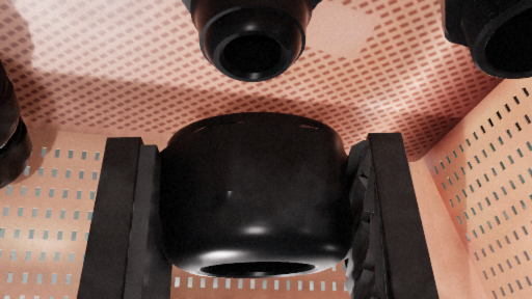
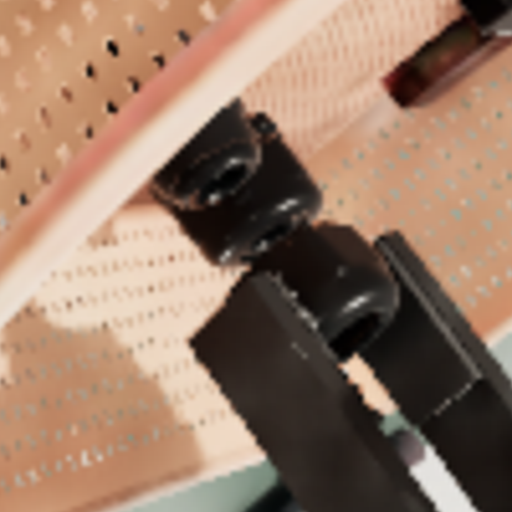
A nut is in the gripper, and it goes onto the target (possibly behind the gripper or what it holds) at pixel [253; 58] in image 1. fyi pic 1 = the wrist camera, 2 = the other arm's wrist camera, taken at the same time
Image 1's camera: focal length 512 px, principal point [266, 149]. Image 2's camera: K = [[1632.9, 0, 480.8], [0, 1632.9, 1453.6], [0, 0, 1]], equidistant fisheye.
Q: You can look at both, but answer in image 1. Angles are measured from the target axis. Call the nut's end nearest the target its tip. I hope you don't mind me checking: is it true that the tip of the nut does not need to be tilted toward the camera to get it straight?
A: Yes
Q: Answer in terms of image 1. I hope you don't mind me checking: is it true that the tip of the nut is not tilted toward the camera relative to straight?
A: No
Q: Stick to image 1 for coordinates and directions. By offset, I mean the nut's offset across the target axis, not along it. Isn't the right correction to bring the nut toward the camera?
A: No
